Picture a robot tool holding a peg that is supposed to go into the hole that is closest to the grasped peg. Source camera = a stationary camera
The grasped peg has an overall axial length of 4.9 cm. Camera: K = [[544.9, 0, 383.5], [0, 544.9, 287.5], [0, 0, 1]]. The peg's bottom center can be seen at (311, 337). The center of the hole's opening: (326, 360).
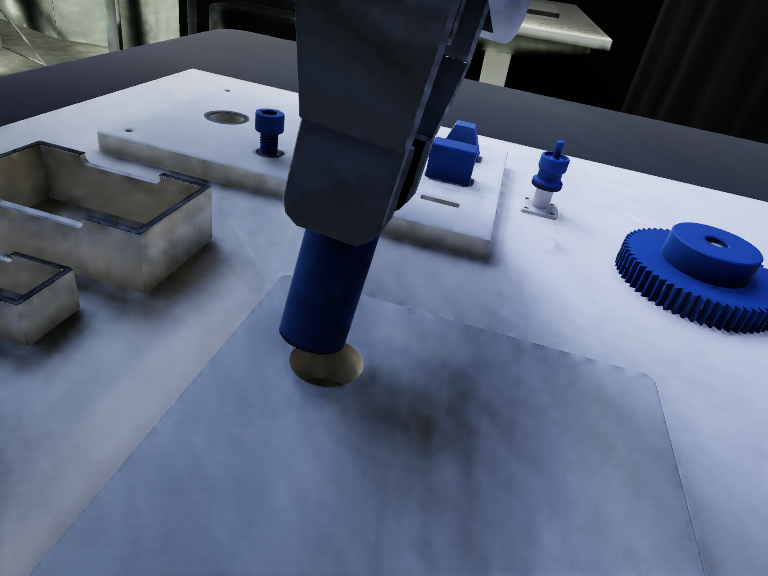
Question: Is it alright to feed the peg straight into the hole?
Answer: Not yet. Swing the peg's top 9° left and 10° closer to the camera, pivoting on its bottom. Shift the peg 4.1 mm right and 1.4 mm closer to the camera. Then slide it straight in.

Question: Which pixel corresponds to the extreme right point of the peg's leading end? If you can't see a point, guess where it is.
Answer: (344, 345)

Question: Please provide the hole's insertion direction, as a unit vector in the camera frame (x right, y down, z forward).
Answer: [-0.16, 0.83, 0.54]

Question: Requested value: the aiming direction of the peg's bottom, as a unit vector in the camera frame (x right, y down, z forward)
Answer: [-0.30, 0.88, 0.37]

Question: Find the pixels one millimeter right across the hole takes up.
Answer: 4.2

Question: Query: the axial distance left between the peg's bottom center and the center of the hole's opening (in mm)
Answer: 5.5

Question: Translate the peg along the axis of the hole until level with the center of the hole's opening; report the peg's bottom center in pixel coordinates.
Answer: (309, 355)

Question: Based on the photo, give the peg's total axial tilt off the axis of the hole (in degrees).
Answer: 13
